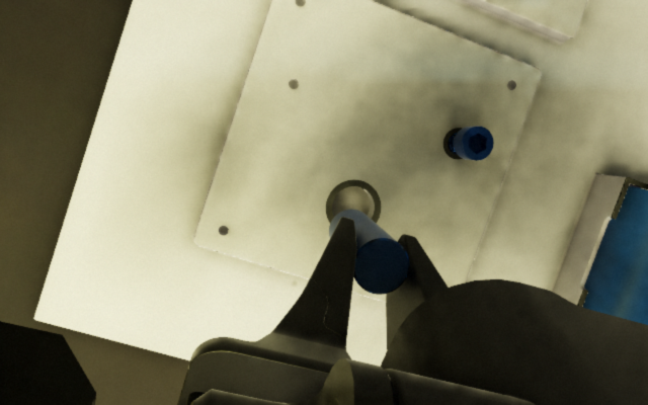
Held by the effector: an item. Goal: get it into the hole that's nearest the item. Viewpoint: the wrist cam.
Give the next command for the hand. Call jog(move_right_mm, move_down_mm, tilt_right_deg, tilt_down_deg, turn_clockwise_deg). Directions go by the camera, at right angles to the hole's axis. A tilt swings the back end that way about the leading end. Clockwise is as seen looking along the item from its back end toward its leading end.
jog(4.4, -6.1, 1, -2, 0)
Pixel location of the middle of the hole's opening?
[353, 207]
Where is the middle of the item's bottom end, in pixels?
[350, 230]
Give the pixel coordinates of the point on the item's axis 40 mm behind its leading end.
[374, 258]
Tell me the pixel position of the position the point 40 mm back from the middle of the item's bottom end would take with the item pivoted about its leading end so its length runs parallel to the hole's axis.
[377, 253]
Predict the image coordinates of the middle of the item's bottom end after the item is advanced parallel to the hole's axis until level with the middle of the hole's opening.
[342, 223]
